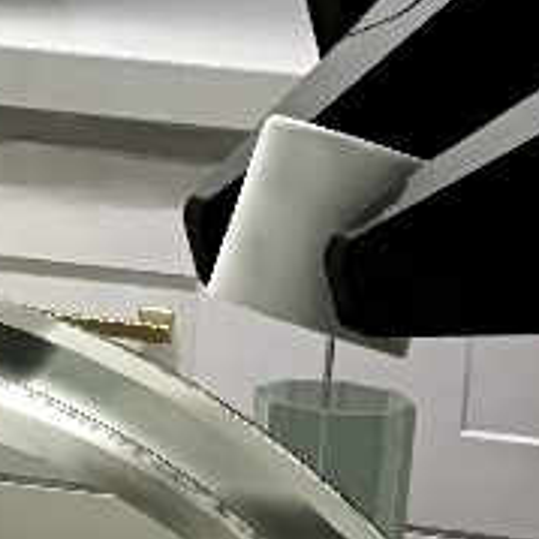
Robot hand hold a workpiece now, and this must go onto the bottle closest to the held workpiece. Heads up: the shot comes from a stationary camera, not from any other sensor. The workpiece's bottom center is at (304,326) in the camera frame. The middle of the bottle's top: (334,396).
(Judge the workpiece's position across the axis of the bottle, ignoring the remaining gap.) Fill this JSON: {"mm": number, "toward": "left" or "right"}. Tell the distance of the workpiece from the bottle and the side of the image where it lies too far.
{"mm": 3.9, "toward": "left"}
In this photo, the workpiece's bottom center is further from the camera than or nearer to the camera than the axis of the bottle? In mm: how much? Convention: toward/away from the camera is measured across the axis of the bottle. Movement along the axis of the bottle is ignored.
Nearer, 2.4 mm
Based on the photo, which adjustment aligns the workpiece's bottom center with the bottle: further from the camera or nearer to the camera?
Further
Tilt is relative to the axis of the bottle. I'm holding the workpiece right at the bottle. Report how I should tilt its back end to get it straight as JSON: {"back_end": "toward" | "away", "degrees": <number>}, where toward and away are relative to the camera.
{"back_end": "toward", "degrees": 10}
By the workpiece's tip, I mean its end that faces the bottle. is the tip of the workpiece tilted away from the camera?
no
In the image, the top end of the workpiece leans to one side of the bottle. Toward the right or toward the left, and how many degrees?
Toward the right, 13°
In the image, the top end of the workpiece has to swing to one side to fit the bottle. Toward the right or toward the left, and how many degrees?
Toward the left, 13°
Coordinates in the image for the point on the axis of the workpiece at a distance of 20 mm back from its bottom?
(361,154)
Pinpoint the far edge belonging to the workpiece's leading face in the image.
(301,324)
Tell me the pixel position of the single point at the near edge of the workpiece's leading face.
(308,329)
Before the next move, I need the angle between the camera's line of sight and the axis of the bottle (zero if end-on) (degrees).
78 degrees
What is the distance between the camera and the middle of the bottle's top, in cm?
38.4 cm
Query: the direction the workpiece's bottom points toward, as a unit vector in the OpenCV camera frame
[-0.31, 0.95, 0.03]
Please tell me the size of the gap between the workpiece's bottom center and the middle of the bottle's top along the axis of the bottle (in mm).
8.0 mm
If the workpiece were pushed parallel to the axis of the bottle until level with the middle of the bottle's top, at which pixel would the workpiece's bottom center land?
(298,397)
